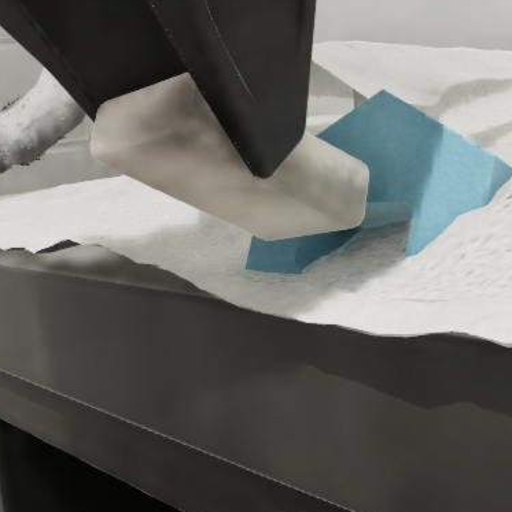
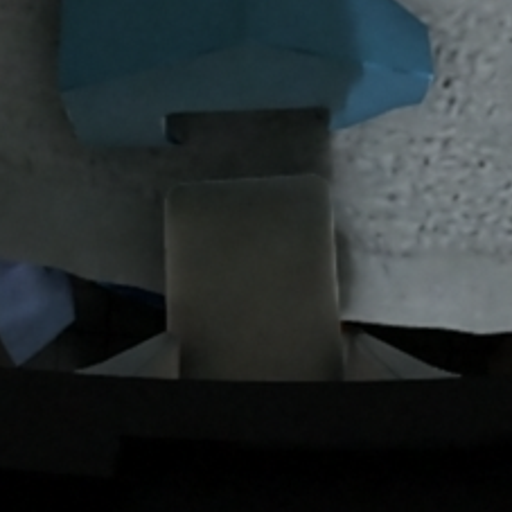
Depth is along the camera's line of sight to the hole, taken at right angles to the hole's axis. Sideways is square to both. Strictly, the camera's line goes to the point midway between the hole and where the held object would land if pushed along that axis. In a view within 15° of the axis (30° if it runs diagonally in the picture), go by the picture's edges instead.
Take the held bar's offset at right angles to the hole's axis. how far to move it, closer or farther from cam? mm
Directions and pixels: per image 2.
farther, 3.3 mm

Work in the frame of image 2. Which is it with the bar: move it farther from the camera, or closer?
Move it farther from the camera, 3.3 mm.

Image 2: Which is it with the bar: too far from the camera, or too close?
Too close to the camera, 3.3 mm.
